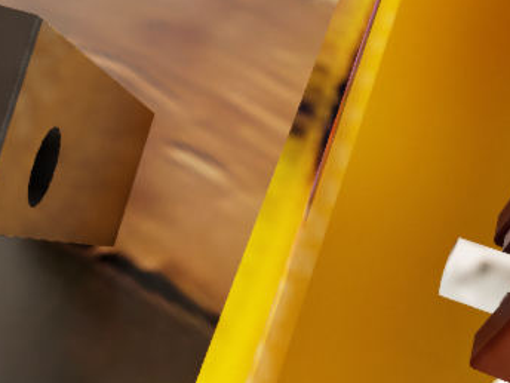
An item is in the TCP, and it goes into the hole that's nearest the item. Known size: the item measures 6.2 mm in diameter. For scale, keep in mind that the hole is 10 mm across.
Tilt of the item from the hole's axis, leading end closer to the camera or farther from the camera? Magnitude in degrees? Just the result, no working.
Closer, 3°
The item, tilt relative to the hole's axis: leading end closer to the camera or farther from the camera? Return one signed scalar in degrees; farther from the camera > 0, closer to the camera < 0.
-3
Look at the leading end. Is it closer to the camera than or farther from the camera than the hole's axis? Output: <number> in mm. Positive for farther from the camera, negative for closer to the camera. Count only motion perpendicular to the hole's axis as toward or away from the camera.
-4.0
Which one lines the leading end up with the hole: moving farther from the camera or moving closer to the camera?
Farther
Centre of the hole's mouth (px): (44, 167)
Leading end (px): (446, 265)
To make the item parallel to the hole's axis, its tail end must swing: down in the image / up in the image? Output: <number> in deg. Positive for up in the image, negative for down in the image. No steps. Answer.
2
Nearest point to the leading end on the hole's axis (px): (435, 290)
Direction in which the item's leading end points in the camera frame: [-0.91, -0.31, 0.28]
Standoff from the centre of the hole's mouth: 45.0 mm
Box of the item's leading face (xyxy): [436, 236, 456, 294]
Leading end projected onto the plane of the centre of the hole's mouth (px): (42, 141)
